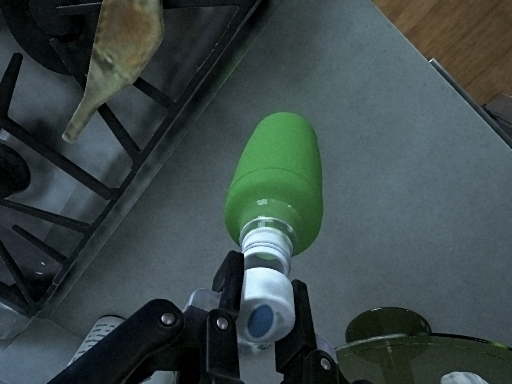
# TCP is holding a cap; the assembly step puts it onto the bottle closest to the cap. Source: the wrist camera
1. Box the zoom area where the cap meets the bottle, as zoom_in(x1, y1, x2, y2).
zoom_in(190, 190, 340, 340)
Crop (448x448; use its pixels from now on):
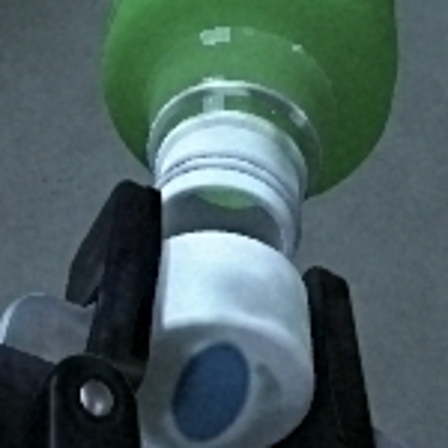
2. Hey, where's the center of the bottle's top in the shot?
(219, 243)
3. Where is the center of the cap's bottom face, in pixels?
(211, 304)
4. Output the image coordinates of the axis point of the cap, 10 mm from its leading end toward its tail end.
(211, 355)
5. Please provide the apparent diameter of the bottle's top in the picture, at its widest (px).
150 px
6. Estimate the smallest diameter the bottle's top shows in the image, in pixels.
114 px
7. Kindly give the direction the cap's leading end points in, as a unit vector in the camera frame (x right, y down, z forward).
[0.02, -0.47, 0.88]
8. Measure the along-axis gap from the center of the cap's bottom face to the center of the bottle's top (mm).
16.7 mm
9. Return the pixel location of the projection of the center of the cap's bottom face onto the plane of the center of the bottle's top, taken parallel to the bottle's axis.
(222, 233)
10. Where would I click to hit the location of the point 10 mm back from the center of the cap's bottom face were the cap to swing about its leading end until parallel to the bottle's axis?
(204, 354)
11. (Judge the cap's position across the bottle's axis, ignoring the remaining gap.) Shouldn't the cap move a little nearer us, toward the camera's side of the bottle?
No
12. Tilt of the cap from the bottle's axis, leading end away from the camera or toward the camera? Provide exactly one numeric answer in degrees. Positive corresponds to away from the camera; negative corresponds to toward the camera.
1
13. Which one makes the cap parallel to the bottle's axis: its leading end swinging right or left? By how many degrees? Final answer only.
right, 6°
